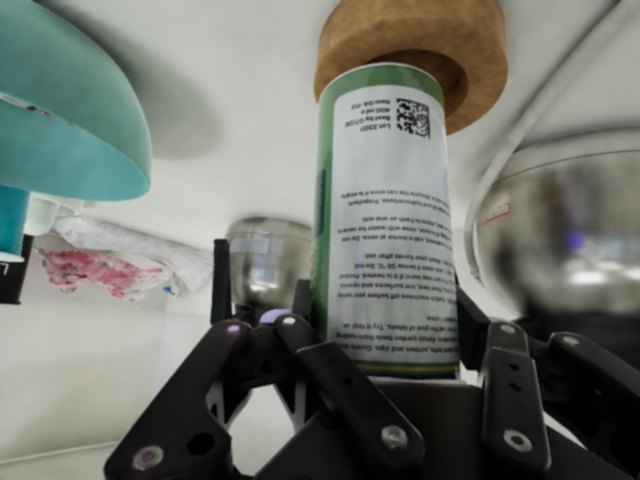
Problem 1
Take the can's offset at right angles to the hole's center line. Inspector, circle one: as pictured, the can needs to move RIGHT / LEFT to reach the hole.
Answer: Right
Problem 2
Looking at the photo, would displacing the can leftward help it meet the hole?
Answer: No
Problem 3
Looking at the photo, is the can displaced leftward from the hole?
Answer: Yes
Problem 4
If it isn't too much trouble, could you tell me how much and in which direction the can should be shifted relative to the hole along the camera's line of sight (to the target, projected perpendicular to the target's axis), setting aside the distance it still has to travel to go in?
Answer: 7.4 mm away from the camera
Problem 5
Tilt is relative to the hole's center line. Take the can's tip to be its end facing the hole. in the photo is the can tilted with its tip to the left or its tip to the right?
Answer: left
